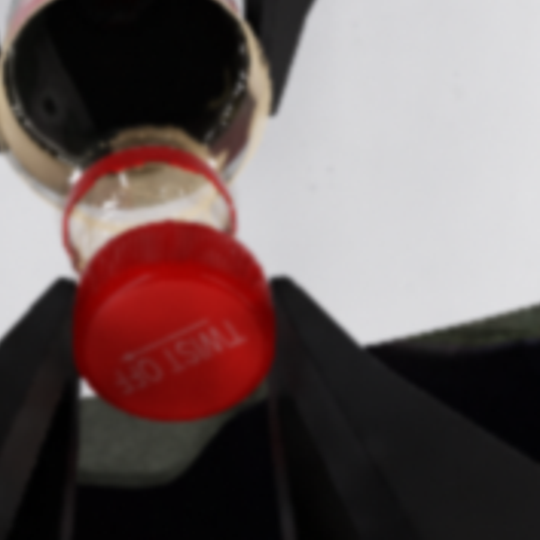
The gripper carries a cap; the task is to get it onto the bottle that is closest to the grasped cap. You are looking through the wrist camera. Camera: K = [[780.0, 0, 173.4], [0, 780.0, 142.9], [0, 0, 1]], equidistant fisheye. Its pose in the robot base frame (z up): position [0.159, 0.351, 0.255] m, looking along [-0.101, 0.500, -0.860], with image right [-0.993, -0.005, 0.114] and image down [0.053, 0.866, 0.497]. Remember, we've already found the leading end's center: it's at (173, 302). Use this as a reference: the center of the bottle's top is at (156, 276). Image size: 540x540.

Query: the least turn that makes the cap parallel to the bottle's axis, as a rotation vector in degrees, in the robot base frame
[-6, -6, 0]

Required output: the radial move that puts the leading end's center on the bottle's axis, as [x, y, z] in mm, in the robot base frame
[1.9, 0.2, 0.0]

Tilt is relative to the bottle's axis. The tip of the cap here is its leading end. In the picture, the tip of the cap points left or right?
right

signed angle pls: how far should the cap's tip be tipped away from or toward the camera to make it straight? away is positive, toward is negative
-7°

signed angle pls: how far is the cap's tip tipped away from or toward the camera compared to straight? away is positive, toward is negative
+7°

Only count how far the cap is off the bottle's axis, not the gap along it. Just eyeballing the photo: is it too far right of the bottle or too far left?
It's too far right.

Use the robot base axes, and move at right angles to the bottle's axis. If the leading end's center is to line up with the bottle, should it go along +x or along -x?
+x
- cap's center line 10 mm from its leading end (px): (174, 342)
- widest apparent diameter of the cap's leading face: 193 px
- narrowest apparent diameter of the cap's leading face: 157 px
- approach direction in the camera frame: [-0.11, -0.50, 0.86]
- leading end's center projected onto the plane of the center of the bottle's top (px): (168, 275)
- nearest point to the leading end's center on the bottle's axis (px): (160, 304)
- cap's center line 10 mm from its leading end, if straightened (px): (180, 348)
